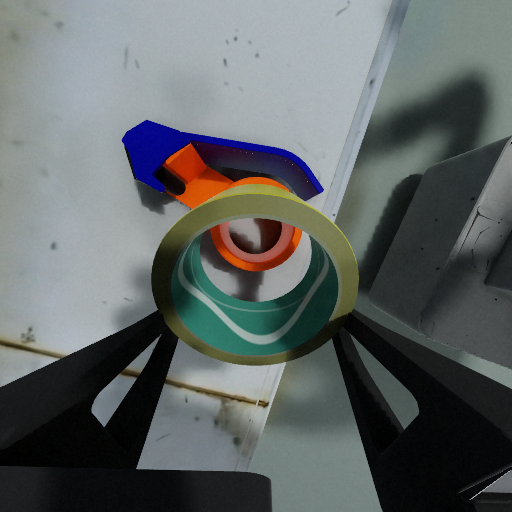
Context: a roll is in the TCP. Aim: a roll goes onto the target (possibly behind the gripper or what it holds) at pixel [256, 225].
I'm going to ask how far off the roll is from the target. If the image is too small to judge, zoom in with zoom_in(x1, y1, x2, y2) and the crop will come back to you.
zoom_in(110, 130, 350, 370)
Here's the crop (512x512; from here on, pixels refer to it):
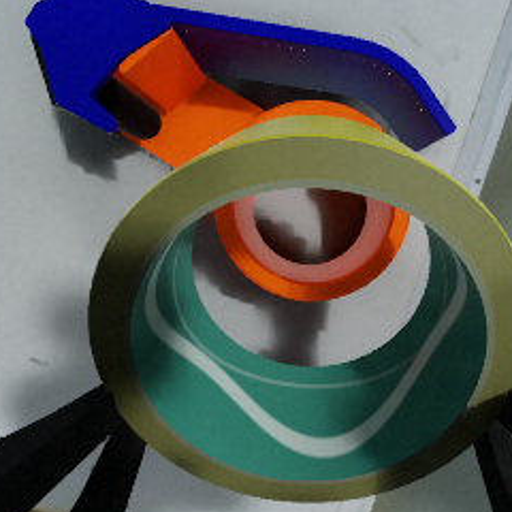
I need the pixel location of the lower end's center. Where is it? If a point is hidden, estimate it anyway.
(310, 272)
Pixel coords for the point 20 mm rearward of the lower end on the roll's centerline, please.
(309, 303)
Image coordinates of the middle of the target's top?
(313, 203)
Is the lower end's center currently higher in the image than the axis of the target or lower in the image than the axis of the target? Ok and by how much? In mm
22.6 mm lower
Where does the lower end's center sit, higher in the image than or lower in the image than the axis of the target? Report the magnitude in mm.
22.6 mm lower
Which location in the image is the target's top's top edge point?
(313, 99)
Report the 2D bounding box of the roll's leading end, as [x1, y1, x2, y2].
[163, 114, 459, 386]
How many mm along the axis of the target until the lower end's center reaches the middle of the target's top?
Hard to tell when looking along the axis: probably 10 to 26 mm. A look from the side would help.
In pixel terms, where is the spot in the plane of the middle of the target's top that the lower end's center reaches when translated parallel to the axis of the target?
(309, 264)
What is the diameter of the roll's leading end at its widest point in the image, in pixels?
297
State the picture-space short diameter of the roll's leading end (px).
270
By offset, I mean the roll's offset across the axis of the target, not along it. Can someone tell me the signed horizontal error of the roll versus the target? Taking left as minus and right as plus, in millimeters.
-1.6 mm
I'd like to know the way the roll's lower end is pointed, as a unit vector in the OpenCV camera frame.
[0.01, -0.42, 0.91]
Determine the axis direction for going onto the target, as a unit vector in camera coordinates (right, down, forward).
[-0.03, -0.12, 0.99]
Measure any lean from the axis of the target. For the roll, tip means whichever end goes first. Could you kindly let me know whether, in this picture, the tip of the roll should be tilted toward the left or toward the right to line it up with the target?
The tip should be tilted toward the left.
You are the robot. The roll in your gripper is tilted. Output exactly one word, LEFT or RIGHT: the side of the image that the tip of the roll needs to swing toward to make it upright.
LEFT
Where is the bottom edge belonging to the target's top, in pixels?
(313, 301)
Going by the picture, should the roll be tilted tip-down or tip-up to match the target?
tip-down
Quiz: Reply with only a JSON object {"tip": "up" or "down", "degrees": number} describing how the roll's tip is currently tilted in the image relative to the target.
{"tip": "up", "degrees": 18}
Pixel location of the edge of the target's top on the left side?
(212, 203)
